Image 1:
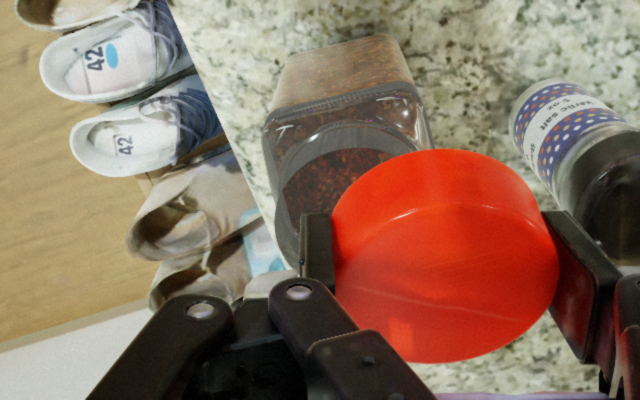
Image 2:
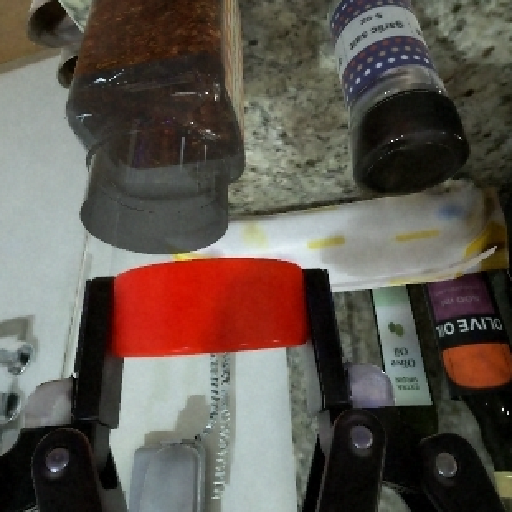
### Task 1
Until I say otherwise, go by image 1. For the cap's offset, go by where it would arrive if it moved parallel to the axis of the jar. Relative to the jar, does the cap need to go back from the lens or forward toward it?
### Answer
Back from the lens, 5.4 mm.
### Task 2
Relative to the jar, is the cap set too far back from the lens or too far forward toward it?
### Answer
Too far forward toward the lens, 5.4 mm.
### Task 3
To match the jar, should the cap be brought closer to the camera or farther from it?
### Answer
Farther
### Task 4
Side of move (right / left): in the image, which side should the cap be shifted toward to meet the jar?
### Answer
Left
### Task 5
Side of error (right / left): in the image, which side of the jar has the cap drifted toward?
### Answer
Right
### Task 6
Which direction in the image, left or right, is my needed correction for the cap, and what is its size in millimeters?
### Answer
Left, 20.4 mm
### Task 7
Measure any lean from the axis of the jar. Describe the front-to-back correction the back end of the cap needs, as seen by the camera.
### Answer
Leaning toward the camera
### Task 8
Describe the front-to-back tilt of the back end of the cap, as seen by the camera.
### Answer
Leaning away from the camera
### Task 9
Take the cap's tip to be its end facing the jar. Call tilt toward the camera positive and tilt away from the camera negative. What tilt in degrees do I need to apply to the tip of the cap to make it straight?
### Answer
-13.6°
